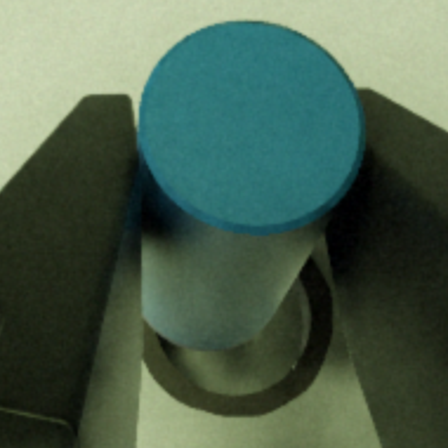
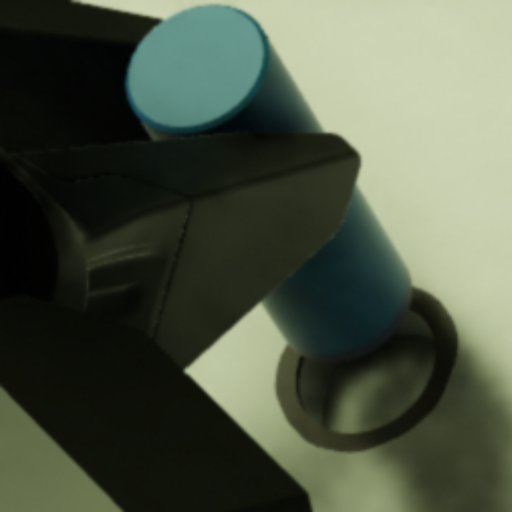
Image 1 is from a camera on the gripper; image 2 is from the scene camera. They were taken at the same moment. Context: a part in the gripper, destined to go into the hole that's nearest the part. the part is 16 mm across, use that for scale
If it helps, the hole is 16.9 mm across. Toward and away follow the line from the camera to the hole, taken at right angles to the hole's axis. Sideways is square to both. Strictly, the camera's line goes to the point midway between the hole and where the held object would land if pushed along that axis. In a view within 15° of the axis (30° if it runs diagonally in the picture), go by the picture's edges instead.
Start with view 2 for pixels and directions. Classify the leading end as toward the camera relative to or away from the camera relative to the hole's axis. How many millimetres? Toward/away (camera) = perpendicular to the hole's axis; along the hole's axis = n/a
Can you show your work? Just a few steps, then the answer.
Leading end at (345, 302), hole at (365, 366)
Gap along the axis ≈ 7.1 mm
Pushed straight in, it lands at (369, 333)
Its miss has a component of 23.1 px away from the camera
Scale that way ≈ 7.0 px/mm
Offset = 23.1 / 7.0 = 3.3 mm
=> away, 3.3 mm

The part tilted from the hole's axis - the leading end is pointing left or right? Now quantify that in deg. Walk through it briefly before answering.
Leading end at (345, 302)
30 mm back along its center line: (256, 162)
If it were straight, that would be at (239, 168)
The difference has a component of 17.1 px right
At about 9.26 px/mm, that's 17.1 / 9.26 = 1.8 mm
Its tail end leans asin(1.8 / 30) = 3° that way, so its leading end points left
=> left, 3°

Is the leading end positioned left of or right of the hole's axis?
right
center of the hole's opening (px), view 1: (231, 313)
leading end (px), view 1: (204, 274)
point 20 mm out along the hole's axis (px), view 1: (244, 284)
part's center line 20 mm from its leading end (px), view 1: (219, 225)
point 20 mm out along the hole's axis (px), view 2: (296, 280)
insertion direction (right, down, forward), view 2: [0.35, 0.44, 0.82]
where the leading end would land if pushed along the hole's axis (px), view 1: (202, 284)

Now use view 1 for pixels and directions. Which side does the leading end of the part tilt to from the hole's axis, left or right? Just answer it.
left

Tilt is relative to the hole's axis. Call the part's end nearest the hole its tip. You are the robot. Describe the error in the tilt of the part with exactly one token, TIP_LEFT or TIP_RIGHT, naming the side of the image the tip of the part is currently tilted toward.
TIP_LEFT
